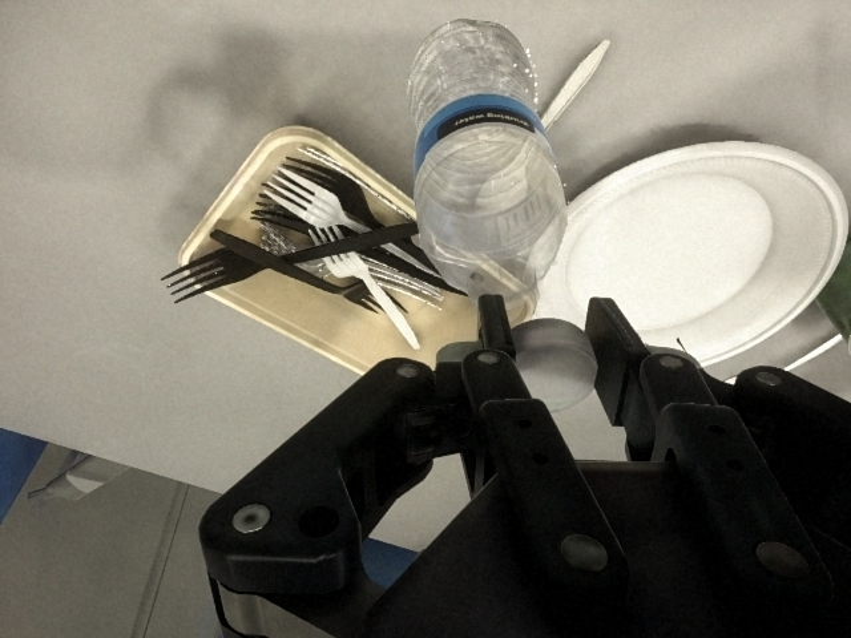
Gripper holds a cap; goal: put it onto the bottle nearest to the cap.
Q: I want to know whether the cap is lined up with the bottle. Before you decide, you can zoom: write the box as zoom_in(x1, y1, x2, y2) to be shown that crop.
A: zoom_in(430, 190, 620, 380)
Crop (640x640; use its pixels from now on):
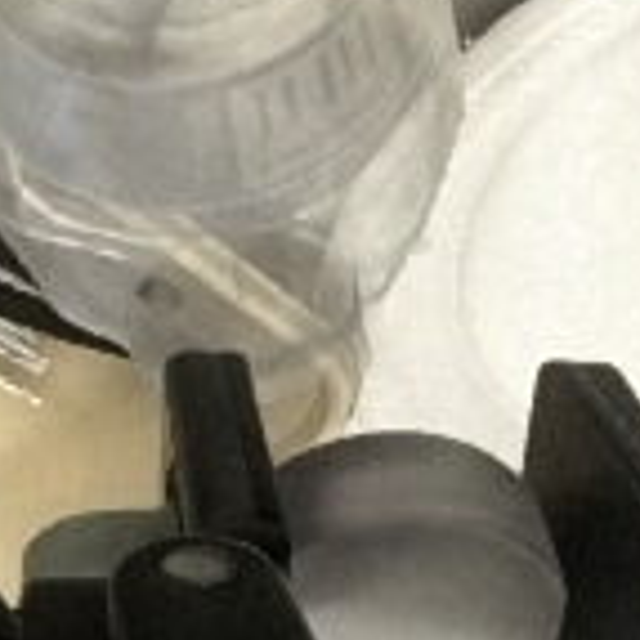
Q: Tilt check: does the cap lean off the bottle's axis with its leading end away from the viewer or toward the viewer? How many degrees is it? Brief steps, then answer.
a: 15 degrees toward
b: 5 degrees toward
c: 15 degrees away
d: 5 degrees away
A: If it were straight, the cap would be seen about 50° from end-on
It's seen about 45° from end-on
Its tail end leans 50 - 45 = 5° toward the viewer, so its leading end points away from the viewer
So: d
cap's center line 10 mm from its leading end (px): (394, 629)
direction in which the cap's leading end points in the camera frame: [0.01, -0.64, 0.77]
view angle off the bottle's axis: 45 degrees
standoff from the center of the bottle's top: 26.8 mm
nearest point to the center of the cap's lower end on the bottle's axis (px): (284, 582)
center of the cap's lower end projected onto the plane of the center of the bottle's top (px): (334, 348)
